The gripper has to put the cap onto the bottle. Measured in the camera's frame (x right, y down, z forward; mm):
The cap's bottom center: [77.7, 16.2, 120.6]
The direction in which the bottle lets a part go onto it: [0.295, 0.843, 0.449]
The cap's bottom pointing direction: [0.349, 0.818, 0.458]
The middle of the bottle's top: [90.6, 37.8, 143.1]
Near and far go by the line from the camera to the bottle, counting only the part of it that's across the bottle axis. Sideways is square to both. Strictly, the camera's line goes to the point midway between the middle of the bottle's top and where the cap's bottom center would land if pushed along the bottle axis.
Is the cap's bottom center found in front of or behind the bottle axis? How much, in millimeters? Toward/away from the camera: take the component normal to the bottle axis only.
in front, 10.2 mm
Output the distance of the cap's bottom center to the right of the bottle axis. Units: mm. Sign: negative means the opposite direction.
1.4
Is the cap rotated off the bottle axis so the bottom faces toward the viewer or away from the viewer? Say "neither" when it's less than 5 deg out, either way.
neither
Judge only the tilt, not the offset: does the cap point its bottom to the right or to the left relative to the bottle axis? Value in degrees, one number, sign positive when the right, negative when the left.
2
